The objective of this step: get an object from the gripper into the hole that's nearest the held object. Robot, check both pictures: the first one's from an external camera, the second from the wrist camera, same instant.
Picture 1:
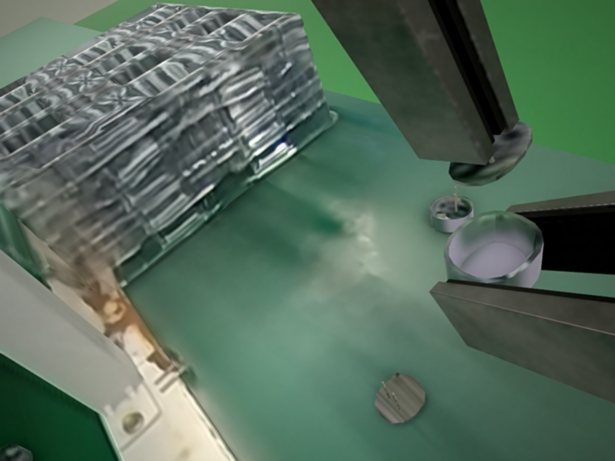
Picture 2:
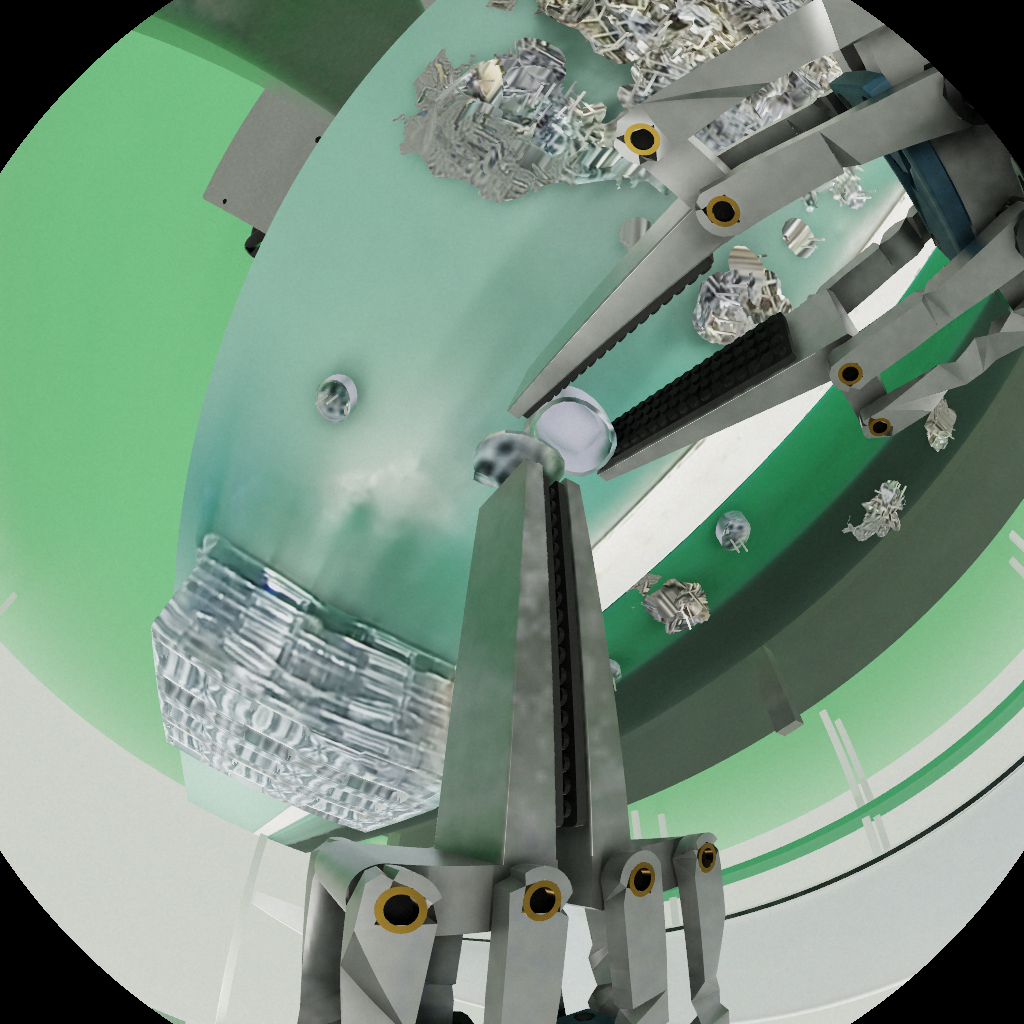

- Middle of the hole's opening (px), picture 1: [492, 244]
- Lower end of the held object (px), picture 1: [489, 154]
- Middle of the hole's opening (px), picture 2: [574, 438]
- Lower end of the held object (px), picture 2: [519, 463]
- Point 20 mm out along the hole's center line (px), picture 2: [582, 467]
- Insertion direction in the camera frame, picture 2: [0.02, -0.53, 0.85]
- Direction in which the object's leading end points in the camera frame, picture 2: [0.02, -0.78, 0.63]
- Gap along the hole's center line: 19.1 mm
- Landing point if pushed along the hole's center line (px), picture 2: [519, 435]
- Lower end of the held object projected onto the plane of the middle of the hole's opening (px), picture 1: [490, 204]

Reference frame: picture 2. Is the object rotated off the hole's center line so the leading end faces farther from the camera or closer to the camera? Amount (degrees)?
Closer, 18°

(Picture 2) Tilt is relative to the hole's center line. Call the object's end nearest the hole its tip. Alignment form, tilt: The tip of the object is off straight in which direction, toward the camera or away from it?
The tip is off straight by 18° toward the camera.

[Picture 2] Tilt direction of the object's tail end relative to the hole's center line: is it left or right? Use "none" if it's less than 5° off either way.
none

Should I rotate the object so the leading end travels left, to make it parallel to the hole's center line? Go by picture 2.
Yes

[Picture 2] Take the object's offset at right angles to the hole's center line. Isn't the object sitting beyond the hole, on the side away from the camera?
No

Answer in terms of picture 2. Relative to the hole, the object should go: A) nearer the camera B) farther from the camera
B

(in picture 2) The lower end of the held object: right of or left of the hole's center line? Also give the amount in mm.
Left, 16.0 mm

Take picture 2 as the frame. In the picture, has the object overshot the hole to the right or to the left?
It has overshot to the left.
